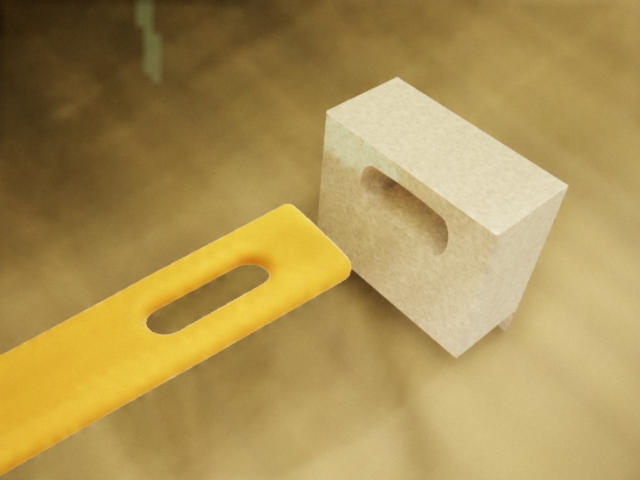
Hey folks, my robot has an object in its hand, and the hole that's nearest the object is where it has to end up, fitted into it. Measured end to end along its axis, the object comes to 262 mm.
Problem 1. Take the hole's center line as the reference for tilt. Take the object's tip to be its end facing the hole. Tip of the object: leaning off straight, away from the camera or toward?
Toward
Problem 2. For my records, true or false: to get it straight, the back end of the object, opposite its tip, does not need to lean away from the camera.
True
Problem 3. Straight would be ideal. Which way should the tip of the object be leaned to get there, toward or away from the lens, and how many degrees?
Away from the lens, 3.0°
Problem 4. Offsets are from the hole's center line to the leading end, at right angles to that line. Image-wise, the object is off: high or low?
High
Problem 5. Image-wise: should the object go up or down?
Down
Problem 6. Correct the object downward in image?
Yes
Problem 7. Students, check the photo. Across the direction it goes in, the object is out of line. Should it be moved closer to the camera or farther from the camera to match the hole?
Farther
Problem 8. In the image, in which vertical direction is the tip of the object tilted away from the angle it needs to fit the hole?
Down
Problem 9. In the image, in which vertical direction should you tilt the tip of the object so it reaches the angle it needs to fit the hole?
Up
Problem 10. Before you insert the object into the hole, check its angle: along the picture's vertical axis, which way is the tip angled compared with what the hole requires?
Down
